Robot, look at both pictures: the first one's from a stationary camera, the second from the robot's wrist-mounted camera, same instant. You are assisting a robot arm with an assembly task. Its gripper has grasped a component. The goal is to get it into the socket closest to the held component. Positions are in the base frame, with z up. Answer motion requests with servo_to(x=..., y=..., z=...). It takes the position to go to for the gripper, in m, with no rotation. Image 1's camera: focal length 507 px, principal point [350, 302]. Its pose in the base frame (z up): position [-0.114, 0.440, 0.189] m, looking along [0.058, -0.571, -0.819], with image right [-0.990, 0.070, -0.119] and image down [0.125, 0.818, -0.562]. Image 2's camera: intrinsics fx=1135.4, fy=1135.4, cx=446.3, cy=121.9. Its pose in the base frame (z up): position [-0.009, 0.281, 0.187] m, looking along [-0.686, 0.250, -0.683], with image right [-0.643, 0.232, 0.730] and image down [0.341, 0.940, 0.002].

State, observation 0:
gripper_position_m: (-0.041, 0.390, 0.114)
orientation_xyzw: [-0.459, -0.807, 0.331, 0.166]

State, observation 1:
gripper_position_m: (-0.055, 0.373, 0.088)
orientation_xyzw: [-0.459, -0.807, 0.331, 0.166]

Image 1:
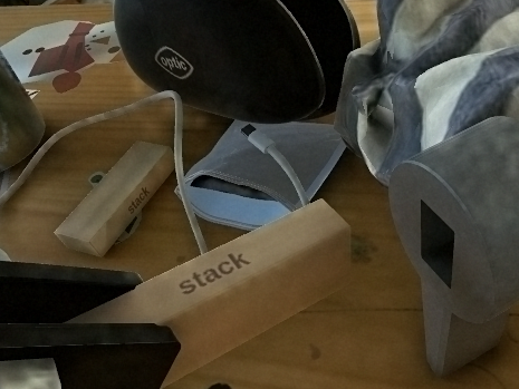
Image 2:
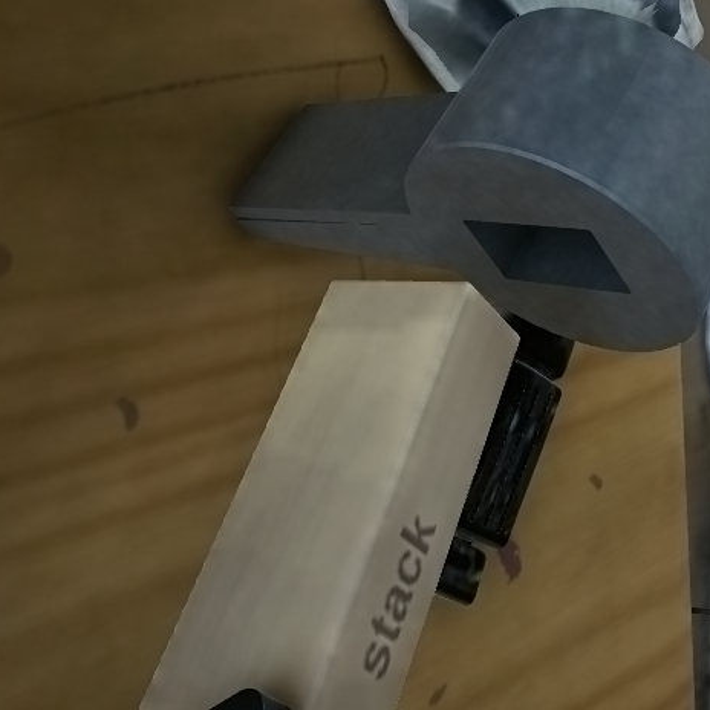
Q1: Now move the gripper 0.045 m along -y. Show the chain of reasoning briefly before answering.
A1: Now at (-0.055, 0.373, 0.088)
Move by (0.000, -0.045, 0.000)
x: -0.055 + 0.000 = -0.055
y: 0.373 - 0.045 = 0.328
z: 0.088 + 0.000 = 0.088
Answer: servo_to(x=-0.055, y=0.328, z=0.088)
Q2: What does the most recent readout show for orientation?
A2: [-0.459, -0.807, 0.331, 0.166]
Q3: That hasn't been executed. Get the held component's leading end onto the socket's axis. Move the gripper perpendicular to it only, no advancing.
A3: servo_to(x=-0.062, y=0.388, z=0.087)
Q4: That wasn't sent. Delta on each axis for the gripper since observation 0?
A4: (-0.014, -0.017, -0.026)
